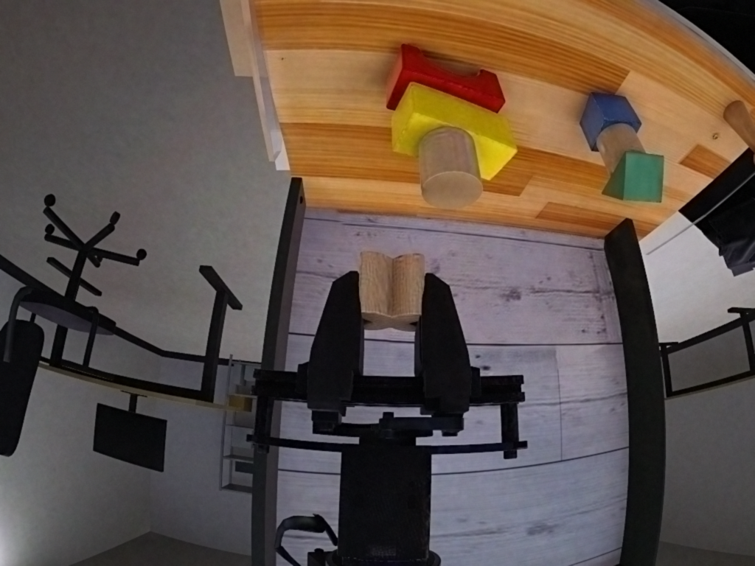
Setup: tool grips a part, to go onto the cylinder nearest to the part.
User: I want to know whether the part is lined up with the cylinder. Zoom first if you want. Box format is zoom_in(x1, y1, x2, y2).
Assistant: zoom_in(240, 110, 520, 390)
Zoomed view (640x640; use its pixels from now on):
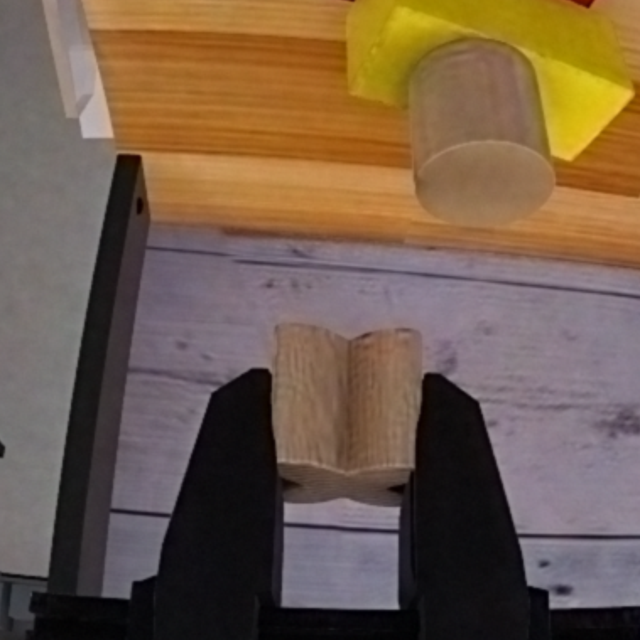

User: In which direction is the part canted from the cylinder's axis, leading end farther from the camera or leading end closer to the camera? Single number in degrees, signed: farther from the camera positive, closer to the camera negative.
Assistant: 0

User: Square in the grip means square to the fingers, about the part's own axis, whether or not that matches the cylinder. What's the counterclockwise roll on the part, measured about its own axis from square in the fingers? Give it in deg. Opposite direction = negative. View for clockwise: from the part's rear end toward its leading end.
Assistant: 0

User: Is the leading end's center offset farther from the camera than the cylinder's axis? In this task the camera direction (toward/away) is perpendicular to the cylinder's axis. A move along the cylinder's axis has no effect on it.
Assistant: Yes

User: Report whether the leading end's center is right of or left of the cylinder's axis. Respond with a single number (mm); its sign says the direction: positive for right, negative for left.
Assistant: -27.4

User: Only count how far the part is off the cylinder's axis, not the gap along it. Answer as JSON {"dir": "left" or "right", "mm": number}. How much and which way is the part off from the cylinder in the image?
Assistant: {"dir": "left", "mm": 27.4}
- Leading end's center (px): (346, 356)
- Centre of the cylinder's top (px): (484, 188)
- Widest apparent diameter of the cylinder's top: 142 px
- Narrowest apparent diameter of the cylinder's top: 87 px
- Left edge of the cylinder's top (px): (412, 190)
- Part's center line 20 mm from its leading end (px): (344, 461)
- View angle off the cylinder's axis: 53 deg
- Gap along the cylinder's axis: 35.7 mm
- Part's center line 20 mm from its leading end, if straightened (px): (344, 461)
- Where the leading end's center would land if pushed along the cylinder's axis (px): (349, 199)
